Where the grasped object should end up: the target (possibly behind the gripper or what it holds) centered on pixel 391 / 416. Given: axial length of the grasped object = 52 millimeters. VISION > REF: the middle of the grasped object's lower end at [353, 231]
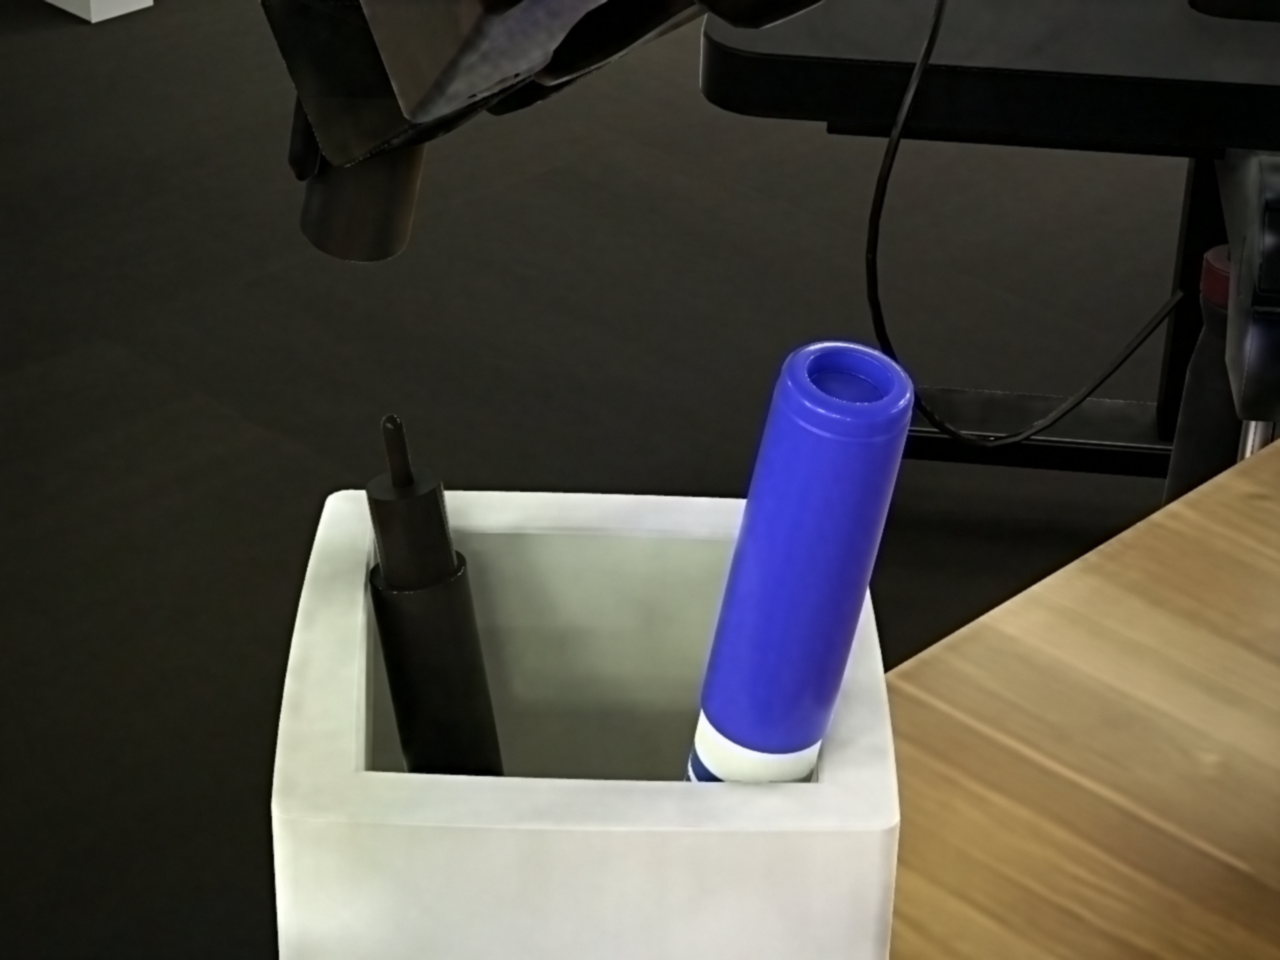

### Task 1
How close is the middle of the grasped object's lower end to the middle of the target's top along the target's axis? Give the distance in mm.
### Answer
24.5 mm

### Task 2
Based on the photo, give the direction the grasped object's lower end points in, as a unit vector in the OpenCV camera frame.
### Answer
[-0.21, 0.76, 0.61]

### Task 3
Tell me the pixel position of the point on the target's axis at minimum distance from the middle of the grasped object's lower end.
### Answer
[389, 226]

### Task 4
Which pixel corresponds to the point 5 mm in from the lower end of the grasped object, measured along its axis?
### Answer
[360, 194]

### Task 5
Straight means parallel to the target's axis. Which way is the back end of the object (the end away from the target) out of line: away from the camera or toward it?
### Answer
Toward it

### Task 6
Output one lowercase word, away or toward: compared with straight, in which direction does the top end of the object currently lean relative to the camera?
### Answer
toward

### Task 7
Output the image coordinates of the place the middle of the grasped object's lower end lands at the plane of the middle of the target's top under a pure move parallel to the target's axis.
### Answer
[358, 422]

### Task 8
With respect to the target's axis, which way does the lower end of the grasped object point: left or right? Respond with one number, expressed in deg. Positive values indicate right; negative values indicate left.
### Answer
-9

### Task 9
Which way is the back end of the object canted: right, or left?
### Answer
It's canted right.

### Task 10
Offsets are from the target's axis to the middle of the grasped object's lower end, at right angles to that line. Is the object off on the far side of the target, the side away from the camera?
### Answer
No

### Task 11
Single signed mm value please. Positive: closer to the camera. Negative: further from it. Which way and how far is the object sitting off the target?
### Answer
1.3
